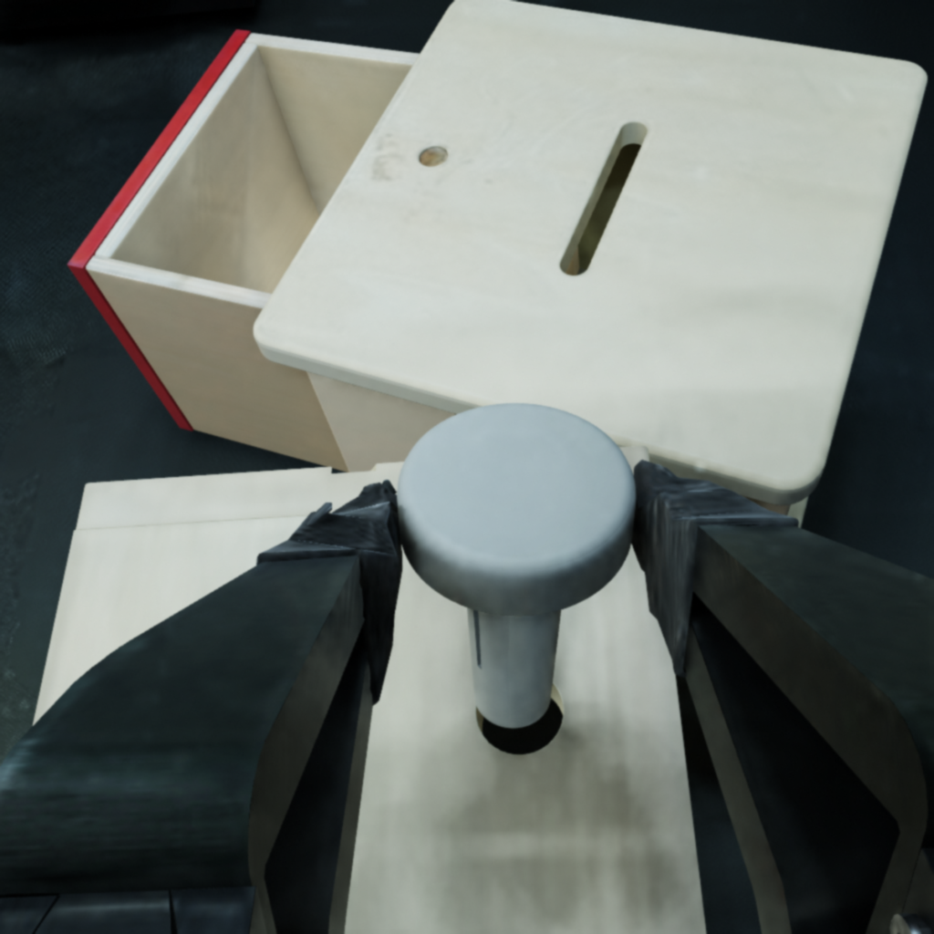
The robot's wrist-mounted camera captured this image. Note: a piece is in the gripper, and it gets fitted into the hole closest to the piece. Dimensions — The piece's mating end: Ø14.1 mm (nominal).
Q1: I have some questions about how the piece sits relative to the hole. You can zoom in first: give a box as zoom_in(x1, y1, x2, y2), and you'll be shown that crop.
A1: zoom_in(350, 530, 660, 840)
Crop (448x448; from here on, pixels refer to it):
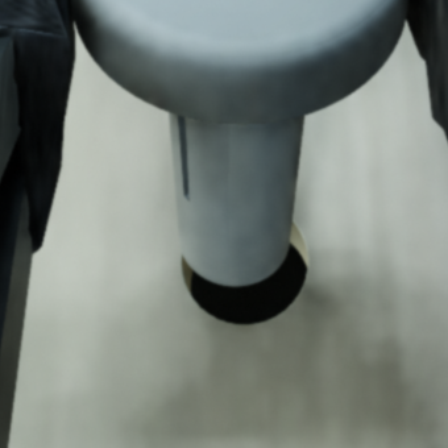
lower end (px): (234, 238)
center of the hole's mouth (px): (244, 260)
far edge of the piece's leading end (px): (221, 192)
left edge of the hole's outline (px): (182, 275)
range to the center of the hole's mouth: 19.4 cm
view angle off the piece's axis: 32.3 degrees
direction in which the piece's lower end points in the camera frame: [0.02, 0.71, 0.71]
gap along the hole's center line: 10.3 mm
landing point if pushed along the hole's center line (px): (240, 263)
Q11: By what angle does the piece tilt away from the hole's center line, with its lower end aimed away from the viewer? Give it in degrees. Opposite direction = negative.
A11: -13.5
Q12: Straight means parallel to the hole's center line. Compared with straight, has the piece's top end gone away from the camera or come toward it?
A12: Away
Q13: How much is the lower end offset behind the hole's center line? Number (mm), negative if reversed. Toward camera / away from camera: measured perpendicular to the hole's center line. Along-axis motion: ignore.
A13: -0.2
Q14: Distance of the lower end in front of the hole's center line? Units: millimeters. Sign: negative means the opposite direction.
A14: +0.2
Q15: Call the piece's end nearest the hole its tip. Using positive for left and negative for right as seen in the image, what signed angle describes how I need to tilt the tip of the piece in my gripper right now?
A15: -7.8°
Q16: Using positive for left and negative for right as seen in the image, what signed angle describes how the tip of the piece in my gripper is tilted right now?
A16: 7.8°
